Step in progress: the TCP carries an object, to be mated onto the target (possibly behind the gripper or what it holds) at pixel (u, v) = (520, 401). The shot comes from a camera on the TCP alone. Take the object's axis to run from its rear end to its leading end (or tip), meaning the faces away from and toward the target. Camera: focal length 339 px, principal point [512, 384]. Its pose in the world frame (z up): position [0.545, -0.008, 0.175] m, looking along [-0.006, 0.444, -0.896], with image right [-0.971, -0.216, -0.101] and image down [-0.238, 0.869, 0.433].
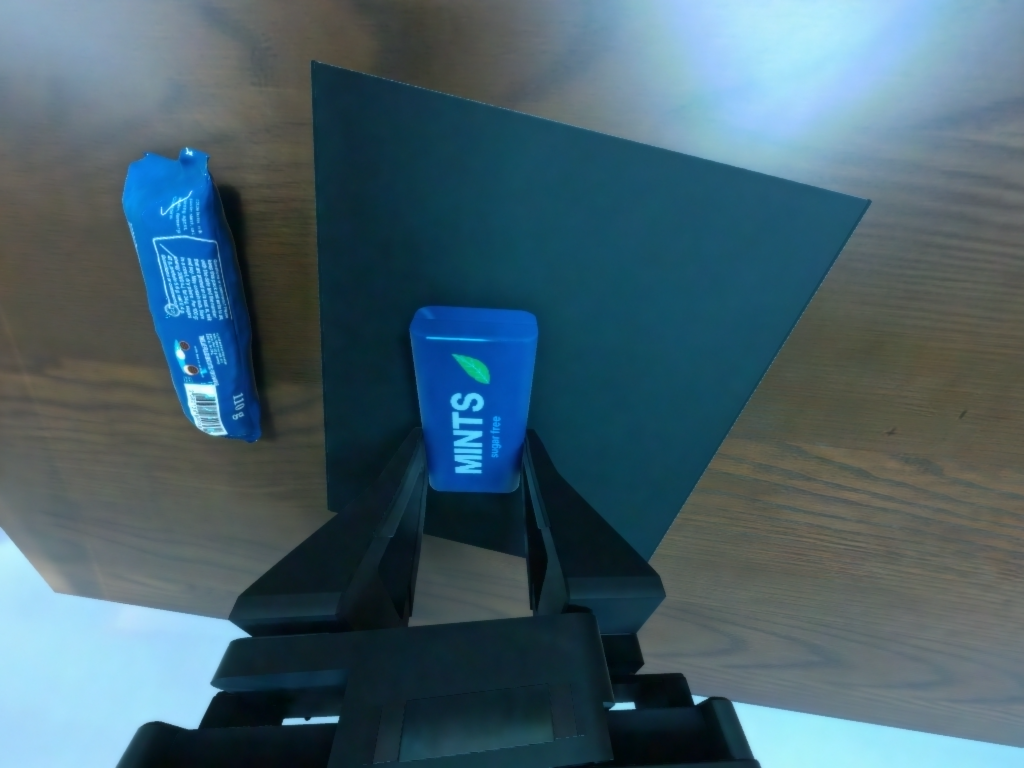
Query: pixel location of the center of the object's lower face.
[477, 393]
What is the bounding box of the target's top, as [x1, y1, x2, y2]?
[306, 56, 877, 586]
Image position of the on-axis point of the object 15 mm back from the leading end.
[474, 418]
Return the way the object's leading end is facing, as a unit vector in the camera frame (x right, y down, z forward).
[-0.02, -0.61, 0.79]
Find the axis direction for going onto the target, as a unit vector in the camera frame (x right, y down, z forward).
[0.10, -0.43, 0.90]
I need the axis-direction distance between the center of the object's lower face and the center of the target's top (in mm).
10.3
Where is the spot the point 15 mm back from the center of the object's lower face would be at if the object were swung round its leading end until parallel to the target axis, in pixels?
[469, 411]
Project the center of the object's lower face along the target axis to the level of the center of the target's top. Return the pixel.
[481, 382]
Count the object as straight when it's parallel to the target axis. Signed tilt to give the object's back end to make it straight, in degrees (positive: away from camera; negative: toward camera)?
-10°
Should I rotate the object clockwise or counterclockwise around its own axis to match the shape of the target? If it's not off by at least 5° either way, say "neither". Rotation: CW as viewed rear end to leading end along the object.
clockwise
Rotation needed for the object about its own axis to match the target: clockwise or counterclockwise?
clockwise
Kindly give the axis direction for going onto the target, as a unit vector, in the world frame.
[0.00, 0.00, -1.00]
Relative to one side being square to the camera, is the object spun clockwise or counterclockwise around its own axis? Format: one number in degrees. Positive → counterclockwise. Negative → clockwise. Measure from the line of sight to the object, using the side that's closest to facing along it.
4
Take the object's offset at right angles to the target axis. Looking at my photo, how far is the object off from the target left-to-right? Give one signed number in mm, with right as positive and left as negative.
-18.7 mm
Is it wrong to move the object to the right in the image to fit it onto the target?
No
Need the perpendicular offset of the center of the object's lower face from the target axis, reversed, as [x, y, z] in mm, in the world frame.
[-18.5, 4.5, 0.0]
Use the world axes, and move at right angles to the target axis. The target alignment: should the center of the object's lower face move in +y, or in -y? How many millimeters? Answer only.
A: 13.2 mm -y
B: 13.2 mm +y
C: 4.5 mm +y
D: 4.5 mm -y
C
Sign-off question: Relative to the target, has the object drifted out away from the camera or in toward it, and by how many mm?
In toward the camera, 3.7 mm
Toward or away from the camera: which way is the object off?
Toward the camera
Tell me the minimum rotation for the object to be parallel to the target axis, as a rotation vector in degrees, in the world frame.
[10, 9, 0]
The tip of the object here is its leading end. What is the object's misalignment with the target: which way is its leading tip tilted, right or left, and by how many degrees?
Left, 9 degrees
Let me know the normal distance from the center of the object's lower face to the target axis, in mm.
19.1
